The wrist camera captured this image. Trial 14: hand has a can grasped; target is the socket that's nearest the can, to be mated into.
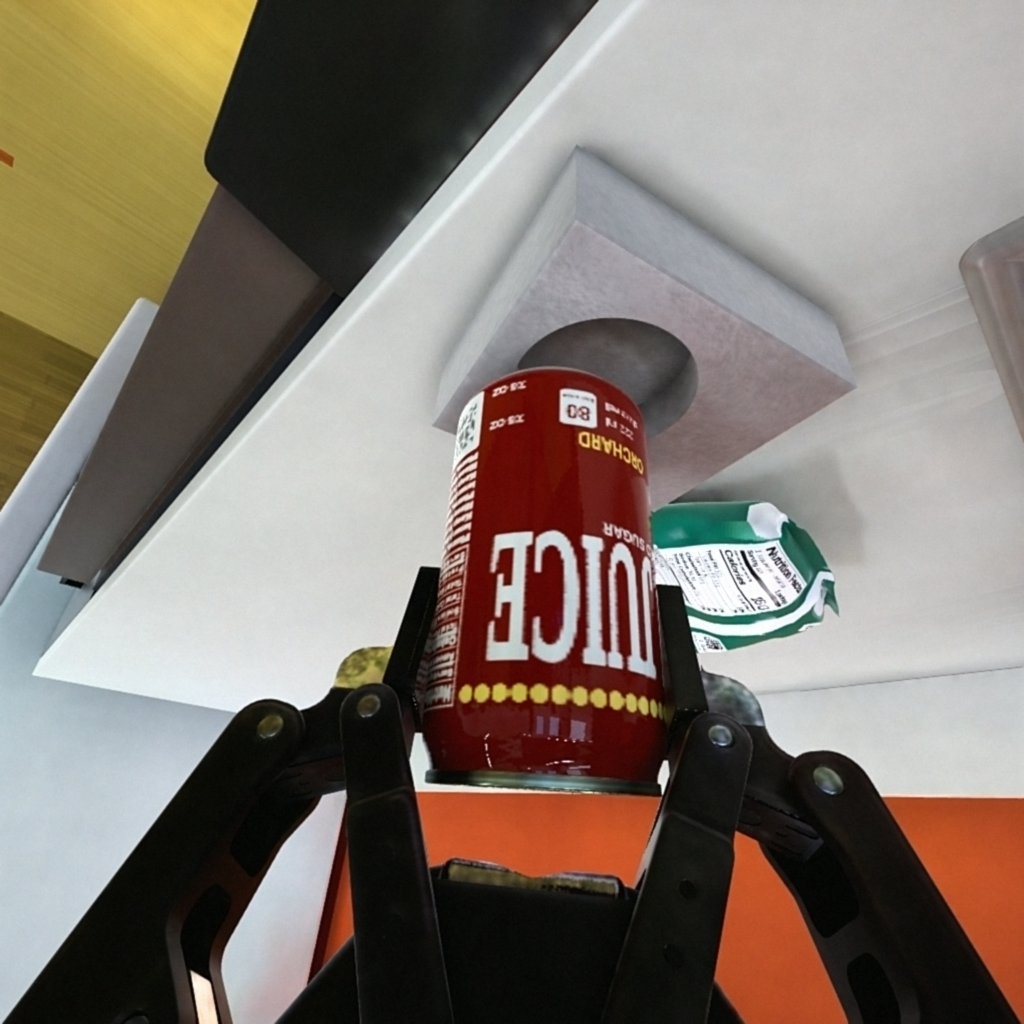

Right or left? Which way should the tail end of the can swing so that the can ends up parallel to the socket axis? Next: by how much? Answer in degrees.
1 degree left
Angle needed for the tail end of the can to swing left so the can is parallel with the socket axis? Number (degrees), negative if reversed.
+1
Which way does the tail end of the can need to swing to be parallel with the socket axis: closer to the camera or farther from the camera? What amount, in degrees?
3 degrees closer
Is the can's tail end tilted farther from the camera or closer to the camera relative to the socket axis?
farther
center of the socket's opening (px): (602, 392)
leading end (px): (550, 418)
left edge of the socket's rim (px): (511, 394)
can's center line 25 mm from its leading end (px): (549, 487)
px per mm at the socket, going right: 3.1
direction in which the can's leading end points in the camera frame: [0.05, -0.88, 0.46]
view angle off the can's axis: 52 degrees
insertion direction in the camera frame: [0.07, -0.86, 0.51]
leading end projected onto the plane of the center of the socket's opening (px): (551, 394)
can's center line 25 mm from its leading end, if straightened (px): (547, 484)
